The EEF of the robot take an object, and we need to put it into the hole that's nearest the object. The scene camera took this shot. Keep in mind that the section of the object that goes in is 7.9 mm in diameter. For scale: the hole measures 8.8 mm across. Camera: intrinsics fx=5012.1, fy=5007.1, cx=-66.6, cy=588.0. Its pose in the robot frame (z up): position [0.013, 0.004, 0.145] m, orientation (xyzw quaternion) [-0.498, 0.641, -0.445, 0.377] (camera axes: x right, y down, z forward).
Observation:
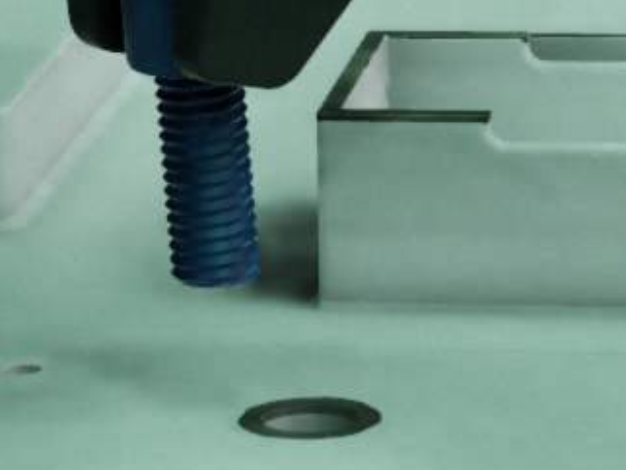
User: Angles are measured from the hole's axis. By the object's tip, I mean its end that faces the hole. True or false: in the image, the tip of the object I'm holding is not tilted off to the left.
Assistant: True
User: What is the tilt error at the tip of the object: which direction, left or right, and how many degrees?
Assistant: Right, 3°
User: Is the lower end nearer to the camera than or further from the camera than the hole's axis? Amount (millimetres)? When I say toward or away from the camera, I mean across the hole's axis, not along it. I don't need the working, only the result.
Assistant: Further, 2.8 mm
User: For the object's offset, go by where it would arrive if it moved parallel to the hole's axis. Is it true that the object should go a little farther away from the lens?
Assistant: No
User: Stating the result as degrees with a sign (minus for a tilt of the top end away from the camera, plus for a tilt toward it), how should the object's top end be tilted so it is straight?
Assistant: -4°
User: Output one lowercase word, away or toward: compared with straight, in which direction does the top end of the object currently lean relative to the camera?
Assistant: toward
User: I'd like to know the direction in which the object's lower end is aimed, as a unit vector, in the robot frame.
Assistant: [0.04, -0.07, -1.00]
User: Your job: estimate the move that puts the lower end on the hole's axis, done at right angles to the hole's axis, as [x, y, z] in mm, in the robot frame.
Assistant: [-4.9, -7.1, 0.0]
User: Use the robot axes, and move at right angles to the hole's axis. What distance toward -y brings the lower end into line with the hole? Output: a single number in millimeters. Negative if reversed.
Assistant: +7.1
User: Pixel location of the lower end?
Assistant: (216, 274)
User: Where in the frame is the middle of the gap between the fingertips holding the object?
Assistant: (194, 69)
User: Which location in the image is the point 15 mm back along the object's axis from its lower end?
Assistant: (202, 112)
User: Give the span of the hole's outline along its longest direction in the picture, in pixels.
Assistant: 100 px
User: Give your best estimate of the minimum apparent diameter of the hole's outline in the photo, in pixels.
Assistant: 29 px
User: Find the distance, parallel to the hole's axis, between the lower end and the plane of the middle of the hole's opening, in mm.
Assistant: 12.7 mm
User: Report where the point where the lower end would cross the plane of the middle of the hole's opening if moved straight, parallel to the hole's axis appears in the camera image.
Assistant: (219, 411)
